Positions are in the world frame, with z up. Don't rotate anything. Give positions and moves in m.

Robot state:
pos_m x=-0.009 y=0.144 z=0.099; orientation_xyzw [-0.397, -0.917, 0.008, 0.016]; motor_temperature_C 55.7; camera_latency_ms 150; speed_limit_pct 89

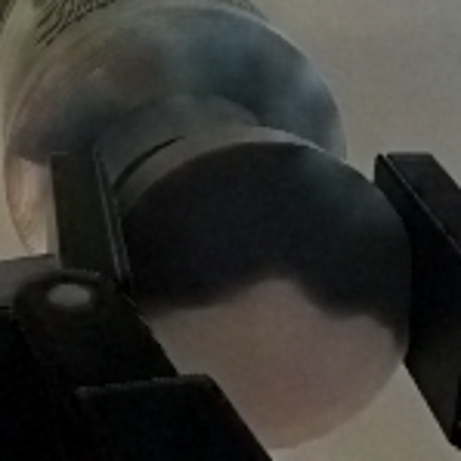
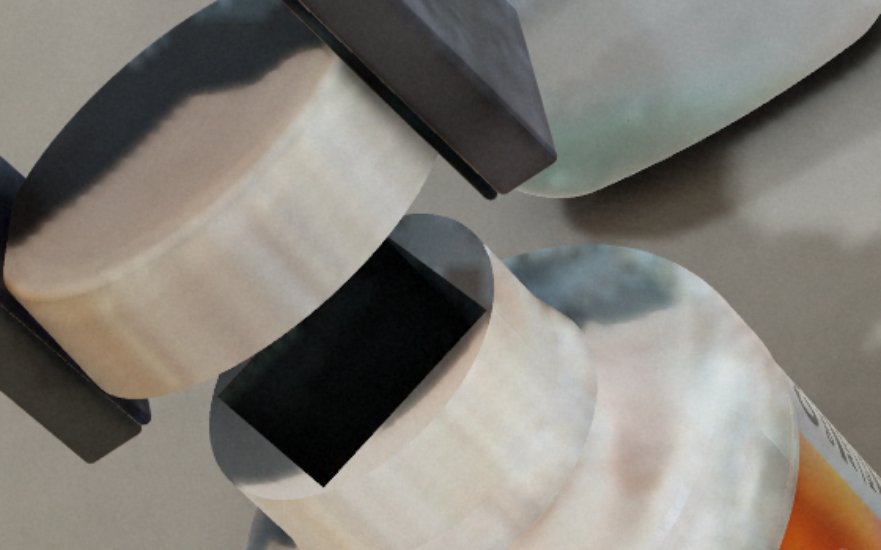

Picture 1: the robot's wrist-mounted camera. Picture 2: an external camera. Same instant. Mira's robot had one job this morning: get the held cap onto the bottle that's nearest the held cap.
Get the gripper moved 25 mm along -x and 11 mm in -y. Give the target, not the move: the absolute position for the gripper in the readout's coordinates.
x=-0.034 y=0.133 z=0.099
